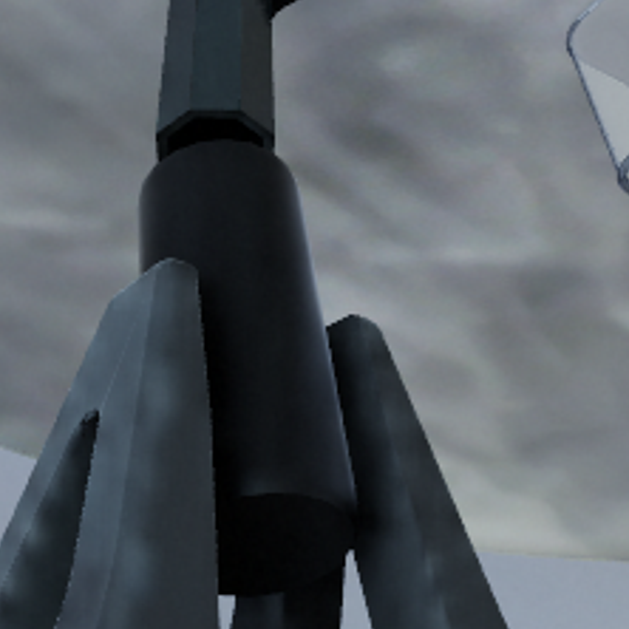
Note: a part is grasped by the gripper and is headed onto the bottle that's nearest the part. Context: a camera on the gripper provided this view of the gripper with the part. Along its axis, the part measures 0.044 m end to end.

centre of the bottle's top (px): [215, 152]
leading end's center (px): [218, 200]
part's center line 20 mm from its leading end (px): [234, 329]
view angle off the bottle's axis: 45.9°
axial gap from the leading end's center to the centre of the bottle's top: 4.0 mm
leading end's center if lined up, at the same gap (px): [214, 175]
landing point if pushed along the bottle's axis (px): [218, 177]
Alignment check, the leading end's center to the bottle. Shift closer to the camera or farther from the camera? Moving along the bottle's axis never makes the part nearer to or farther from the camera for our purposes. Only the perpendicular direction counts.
closer
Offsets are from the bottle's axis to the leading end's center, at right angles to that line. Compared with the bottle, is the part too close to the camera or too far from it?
Too far
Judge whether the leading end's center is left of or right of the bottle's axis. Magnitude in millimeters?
0.5 mm right
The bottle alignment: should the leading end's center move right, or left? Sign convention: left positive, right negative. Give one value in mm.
0.5
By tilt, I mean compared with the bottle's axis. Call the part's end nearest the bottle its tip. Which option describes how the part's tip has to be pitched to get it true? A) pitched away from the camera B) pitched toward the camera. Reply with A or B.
B
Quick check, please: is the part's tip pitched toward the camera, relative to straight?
No
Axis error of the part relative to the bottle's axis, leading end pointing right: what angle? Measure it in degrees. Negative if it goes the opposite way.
-6.3
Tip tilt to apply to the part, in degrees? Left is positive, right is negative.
-6.3°
